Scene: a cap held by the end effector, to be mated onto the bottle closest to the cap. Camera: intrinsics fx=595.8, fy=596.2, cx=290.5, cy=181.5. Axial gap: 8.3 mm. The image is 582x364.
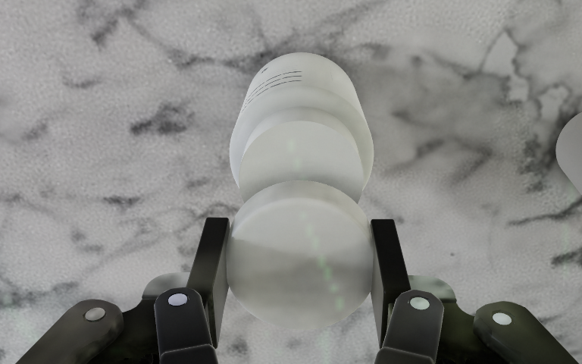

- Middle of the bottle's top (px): (300, 181)
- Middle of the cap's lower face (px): (300, 246)
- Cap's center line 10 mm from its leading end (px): (300, 262)
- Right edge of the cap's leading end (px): (373, 247)
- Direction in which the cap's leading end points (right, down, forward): [0.03, -0.39, 0.92]
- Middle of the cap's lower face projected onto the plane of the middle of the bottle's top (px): (300, 234)
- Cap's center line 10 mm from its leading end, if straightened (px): (300, 261)
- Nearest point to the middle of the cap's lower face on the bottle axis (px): (300, 190)
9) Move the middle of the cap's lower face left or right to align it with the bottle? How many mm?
Left, 0.5 mm
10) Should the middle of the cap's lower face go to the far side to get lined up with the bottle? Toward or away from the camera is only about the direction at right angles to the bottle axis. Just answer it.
No
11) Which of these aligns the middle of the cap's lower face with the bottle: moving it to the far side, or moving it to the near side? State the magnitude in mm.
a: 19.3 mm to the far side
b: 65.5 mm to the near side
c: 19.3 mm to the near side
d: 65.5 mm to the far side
c
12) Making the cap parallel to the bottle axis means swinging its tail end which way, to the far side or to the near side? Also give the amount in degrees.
Near side, 2 degrees
